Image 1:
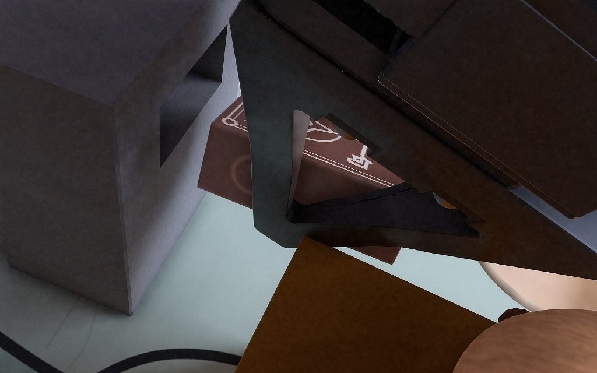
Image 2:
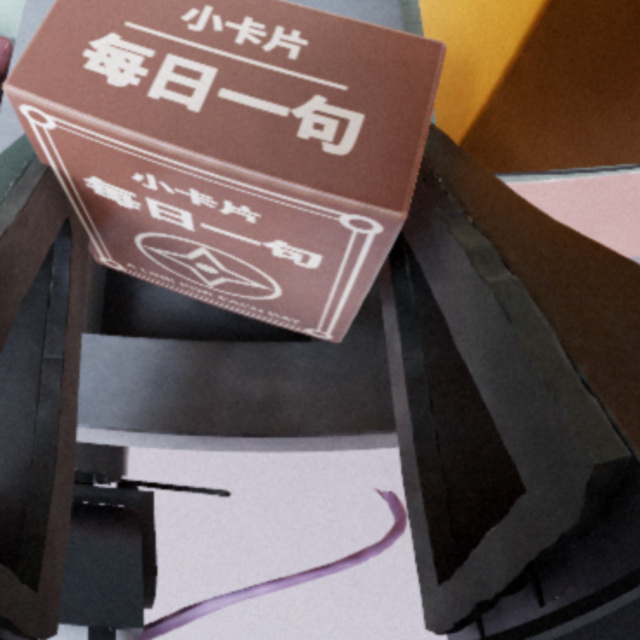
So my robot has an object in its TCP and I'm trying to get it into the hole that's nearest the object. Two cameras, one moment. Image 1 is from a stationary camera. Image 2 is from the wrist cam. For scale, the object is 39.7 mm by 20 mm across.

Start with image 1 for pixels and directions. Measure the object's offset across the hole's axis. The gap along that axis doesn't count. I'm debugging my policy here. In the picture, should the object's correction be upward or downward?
Upward

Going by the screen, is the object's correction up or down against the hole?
The correction is up on the screen.

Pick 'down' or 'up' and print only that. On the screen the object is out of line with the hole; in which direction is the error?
down

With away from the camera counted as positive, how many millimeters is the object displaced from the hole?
-5 mm
